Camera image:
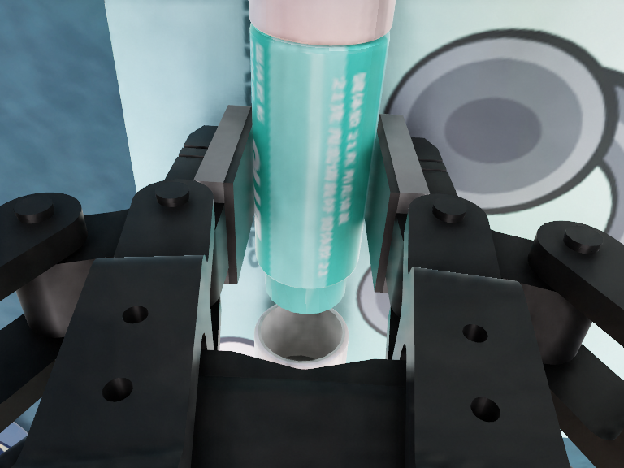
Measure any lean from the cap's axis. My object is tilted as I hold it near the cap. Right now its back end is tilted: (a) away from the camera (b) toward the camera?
b
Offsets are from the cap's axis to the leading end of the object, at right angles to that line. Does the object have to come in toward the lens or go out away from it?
in
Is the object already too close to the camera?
No
